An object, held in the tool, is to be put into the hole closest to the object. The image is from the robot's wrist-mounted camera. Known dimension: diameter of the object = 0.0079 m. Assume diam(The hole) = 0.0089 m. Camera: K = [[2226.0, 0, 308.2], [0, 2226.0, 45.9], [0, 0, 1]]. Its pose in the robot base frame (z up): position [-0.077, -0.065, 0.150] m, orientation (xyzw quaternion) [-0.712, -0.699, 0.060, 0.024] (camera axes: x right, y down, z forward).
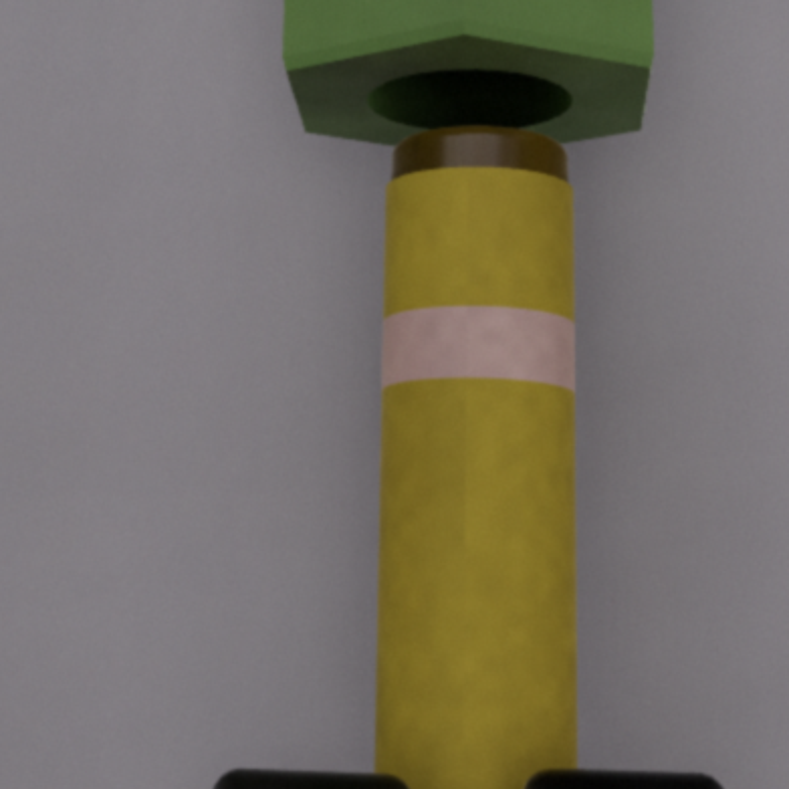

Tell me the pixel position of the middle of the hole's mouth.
[469, 101]
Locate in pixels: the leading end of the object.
[479, 145]
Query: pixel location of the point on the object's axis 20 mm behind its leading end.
[476, 633]
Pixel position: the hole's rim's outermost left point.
[367, 101]
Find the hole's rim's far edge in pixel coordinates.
[469, 131]
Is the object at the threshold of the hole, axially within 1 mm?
no
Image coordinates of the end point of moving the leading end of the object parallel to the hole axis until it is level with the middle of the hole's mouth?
[479, 86]
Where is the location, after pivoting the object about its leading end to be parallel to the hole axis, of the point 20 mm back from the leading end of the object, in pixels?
[481, 632]
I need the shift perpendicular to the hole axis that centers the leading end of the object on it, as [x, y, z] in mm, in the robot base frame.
[0.5, -0.4, -2.1]
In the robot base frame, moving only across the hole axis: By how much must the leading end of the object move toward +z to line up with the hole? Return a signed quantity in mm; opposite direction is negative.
-2.1
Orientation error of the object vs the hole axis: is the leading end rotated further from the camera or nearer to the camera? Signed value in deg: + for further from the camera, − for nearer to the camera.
-1
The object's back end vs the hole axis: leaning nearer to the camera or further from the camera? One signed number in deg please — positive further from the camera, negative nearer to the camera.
1
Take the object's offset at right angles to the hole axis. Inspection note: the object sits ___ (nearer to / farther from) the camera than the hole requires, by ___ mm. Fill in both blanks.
Nearer to, 2.2 mm
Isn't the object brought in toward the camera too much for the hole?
Yes
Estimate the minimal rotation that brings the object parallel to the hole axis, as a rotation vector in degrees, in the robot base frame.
[0, -1, 0]
